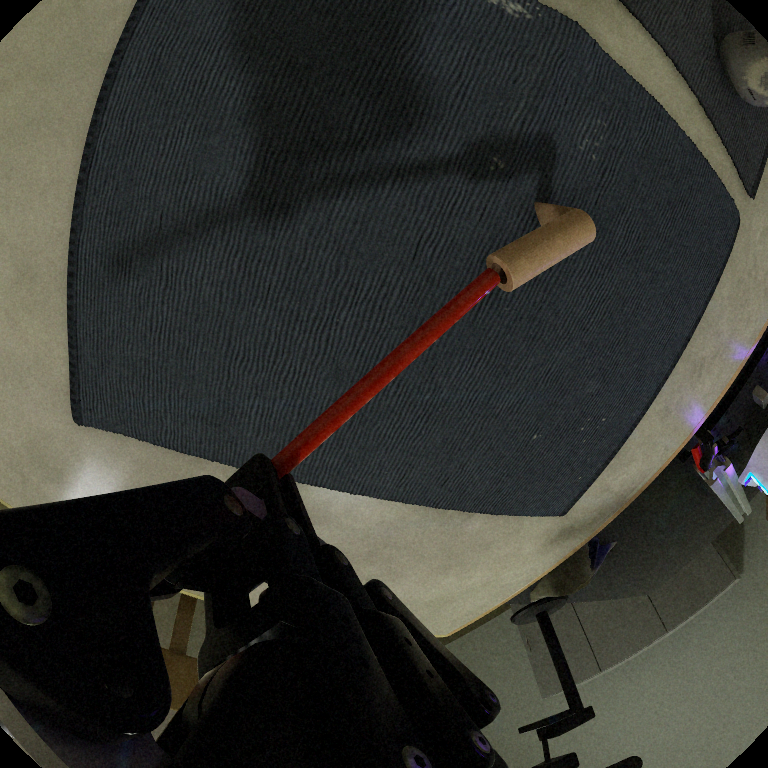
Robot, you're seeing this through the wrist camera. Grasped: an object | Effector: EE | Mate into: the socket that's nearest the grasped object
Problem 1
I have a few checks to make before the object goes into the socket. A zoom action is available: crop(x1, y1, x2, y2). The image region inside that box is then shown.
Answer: crop(420, 230, 520, 330)
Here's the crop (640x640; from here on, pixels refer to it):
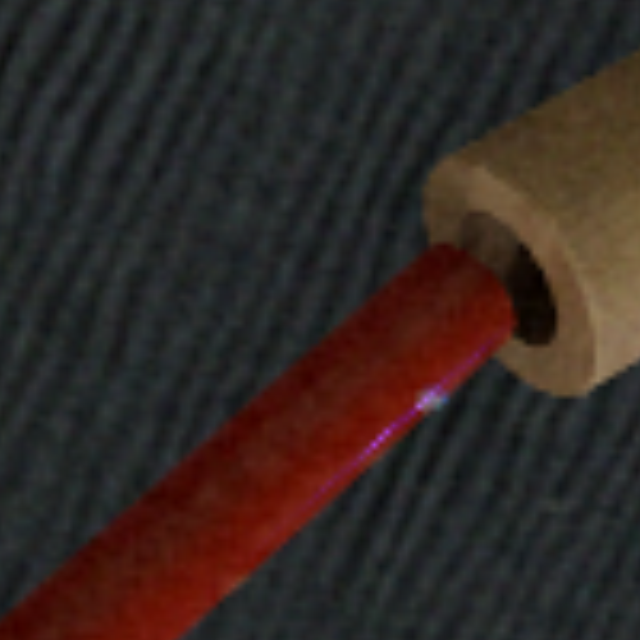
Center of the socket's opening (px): (507, 279)
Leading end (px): (468, 293)
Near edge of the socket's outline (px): (537, 262)
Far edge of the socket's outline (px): (478, 296)
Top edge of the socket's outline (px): (466, 213)
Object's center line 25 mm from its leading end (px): (187, 541)
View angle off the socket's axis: 63 degrees
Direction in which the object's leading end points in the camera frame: [0.74, -0.66, 0.13]
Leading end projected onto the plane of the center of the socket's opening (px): (500, 274)

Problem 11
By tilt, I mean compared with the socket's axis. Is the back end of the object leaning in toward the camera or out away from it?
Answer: toward

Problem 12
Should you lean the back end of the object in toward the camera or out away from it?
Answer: away

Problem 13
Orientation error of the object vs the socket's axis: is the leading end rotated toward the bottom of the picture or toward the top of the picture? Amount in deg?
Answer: Up, 9 degrees

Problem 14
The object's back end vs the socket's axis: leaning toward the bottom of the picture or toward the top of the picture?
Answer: Down
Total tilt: 11 degrees
